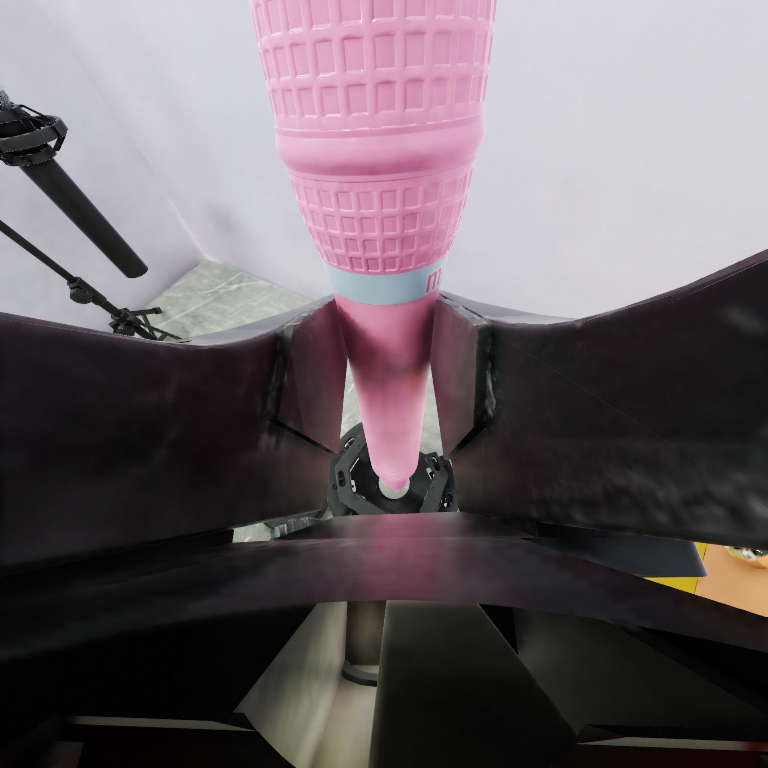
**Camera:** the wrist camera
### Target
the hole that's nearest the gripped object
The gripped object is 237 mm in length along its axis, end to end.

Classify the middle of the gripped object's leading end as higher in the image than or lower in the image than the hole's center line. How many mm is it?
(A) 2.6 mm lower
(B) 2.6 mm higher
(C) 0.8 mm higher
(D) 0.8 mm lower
A

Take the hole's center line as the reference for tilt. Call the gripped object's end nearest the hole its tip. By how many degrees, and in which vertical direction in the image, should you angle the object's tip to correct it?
14° up

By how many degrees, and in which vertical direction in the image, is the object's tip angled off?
14° down

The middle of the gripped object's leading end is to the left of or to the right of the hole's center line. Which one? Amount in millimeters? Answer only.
2.0 mm right

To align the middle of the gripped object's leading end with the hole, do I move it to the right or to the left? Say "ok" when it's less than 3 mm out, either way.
ok
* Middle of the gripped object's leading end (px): (395, 480)
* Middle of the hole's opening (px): (393, 481)
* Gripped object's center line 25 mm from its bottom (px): (394, 466)
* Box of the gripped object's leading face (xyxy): [384, 470, 406, 490]
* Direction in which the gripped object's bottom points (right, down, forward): [0.05, 0.66, 0.75]

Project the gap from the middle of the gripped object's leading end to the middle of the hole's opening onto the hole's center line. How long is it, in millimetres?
Hard to tell when looking along the axis: roughly 10 to 37 mm. A side view would help.
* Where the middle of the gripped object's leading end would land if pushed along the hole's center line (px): (395, 485)
